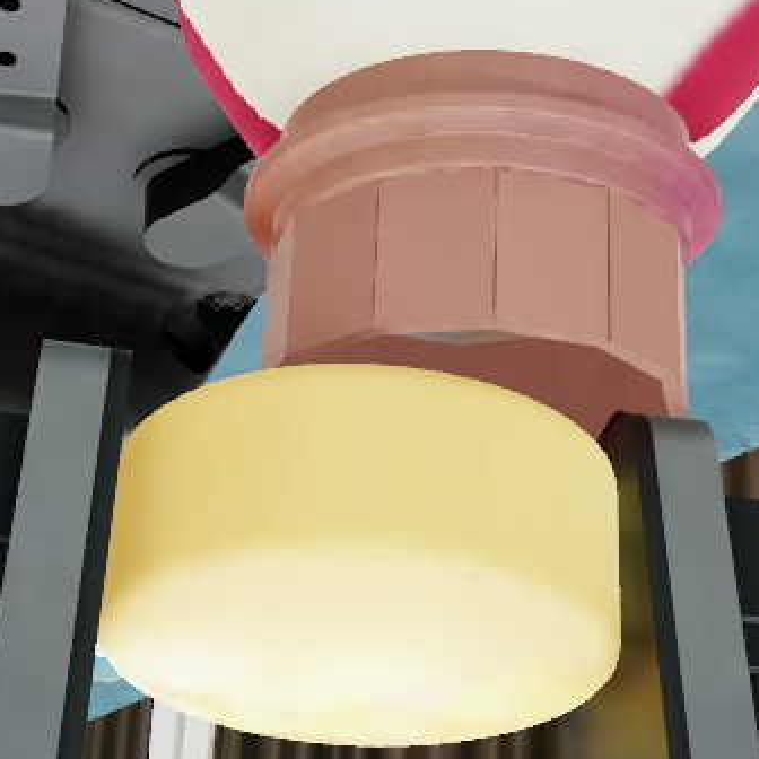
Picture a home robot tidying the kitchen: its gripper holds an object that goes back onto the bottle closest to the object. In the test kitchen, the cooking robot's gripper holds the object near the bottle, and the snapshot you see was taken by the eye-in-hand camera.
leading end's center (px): (370, 468)
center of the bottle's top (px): (472, 411)
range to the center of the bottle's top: 13.8 cm
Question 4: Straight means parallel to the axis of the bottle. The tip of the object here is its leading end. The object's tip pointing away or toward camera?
away
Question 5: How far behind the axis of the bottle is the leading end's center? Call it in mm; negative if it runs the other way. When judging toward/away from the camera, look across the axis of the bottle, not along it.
2
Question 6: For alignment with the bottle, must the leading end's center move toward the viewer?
yes
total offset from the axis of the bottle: 8 mm
